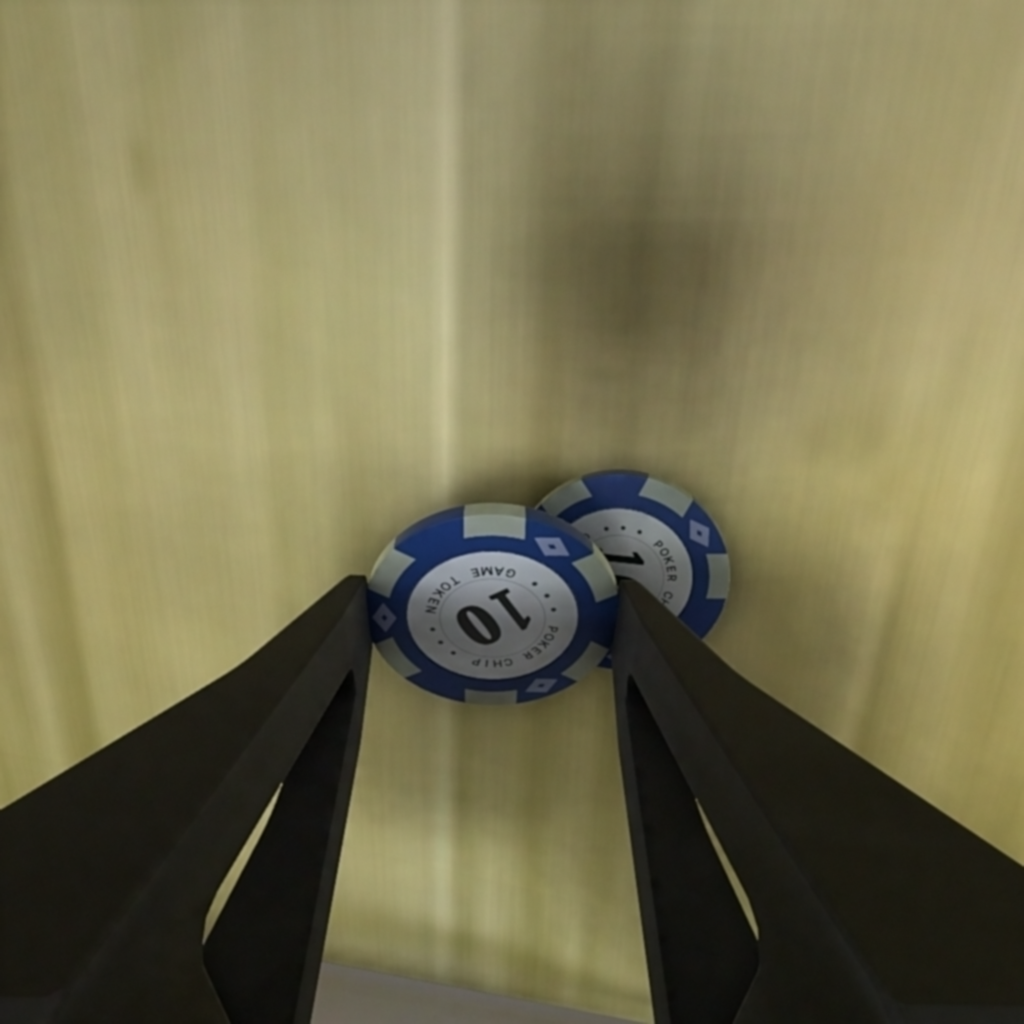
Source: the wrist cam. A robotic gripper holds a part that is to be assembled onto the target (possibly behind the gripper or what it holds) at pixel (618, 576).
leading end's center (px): (492, 606)
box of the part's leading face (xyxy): [367, 502, 617, 691]
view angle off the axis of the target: 24 degrees
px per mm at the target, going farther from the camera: 4.9
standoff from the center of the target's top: 0.0225 m
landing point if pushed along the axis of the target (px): (517, 553)
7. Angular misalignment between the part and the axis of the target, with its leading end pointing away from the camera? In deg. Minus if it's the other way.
-12
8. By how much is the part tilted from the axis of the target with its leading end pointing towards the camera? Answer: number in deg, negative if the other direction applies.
12
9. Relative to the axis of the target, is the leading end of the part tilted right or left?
left
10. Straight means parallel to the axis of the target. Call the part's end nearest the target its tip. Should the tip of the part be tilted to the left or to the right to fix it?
The tip should be tilted to the right.
